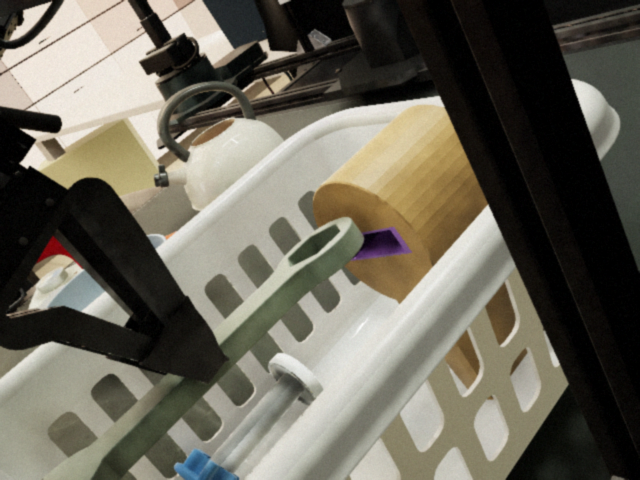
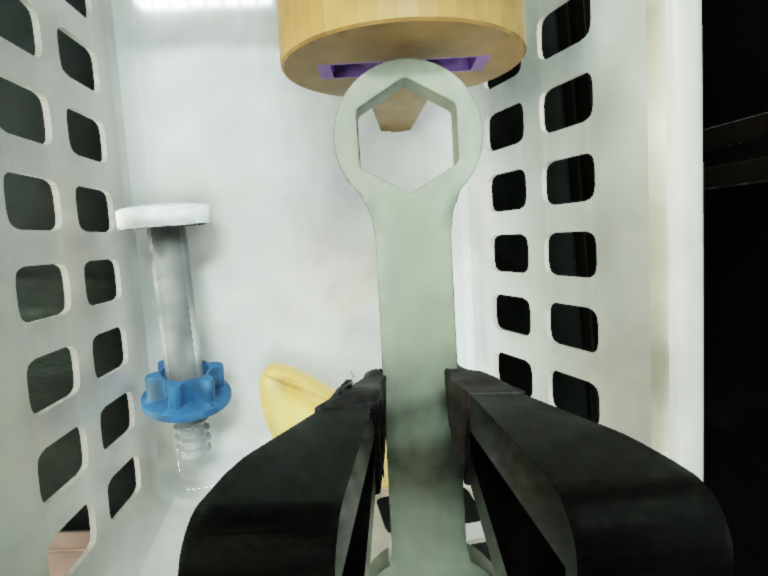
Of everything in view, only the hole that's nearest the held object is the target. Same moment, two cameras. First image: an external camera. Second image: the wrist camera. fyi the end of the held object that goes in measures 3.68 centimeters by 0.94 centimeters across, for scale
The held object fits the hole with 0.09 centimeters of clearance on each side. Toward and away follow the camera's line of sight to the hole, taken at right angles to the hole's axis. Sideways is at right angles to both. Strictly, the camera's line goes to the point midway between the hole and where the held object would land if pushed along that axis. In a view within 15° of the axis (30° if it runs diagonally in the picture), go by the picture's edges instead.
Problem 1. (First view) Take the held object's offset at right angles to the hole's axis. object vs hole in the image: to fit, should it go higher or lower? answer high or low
low
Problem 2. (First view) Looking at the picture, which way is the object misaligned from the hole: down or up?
Up
